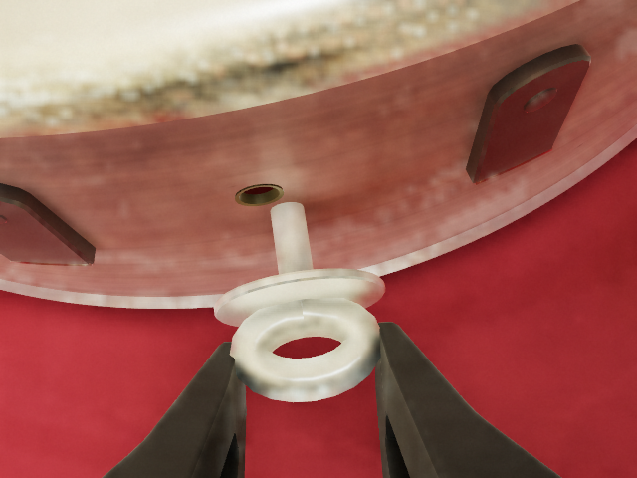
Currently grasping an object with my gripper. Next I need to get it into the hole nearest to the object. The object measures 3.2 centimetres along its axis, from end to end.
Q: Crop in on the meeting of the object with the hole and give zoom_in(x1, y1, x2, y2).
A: zoom_in(160, 140, 430, 410)
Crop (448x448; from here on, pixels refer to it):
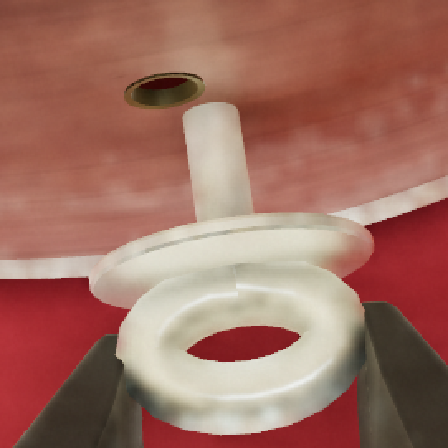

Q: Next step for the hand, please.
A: Shift the object 4.1 mm left and 3.7 mm closer to the camera. Then slide it straight in.
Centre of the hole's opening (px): (164, 93)
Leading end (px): (210, 113)
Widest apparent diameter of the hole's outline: 64 px
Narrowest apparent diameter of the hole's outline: 26 px
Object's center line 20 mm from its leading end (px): (238, 308)
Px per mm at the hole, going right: 10.3
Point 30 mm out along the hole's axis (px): (211, 401)
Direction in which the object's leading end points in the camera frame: [-0.15, -0.93, 0.34]
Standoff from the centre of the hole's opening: 1.3 mm
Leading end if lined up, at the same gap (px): (166, 106)
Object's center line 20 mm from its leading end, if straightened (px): (242, 307)
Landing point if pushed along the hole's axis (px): (208, 101)
